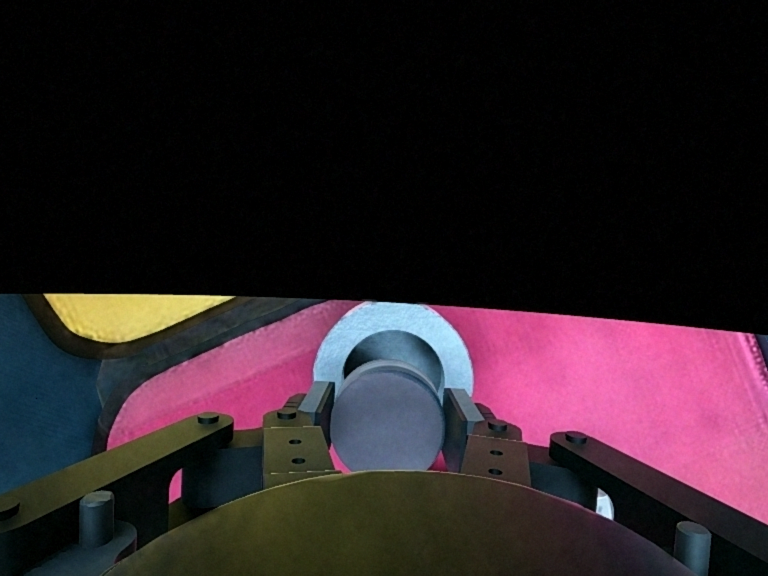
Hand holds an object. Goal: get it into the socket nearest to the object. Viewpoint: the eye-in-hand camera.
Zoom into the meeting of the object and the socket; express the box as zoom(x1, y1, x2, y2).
zoom(250, 290, 490, 530)
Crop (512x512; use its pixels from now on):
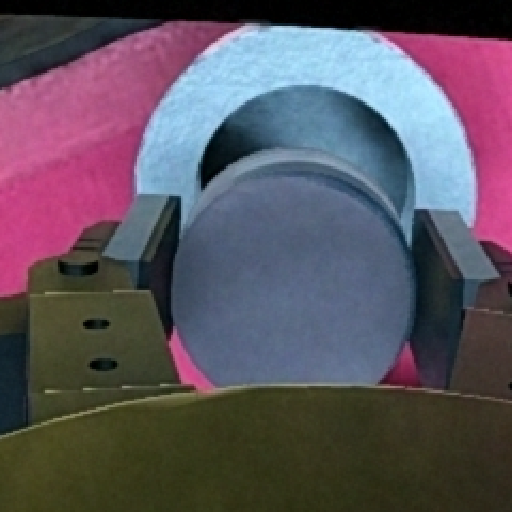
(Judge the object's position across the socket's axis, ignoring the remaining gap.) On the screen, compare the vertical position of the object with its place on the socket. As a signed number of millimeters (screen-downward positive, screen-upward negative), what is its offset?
+8.4 mm
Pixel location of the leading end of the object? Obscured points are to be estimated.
(293, 258)
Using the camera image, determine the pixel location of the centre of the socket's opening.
(305, 195)
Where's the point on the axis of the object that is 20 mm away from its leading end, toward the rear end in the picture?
(293, 296)
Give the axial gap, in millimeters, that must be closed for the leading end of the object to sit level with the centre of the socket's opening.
Hard to tell when looking along the axis: probably 1 to 21 mm. A look from the side would help.
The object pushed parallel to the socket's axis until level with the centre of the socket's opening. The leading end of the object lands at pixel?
(293, 240)
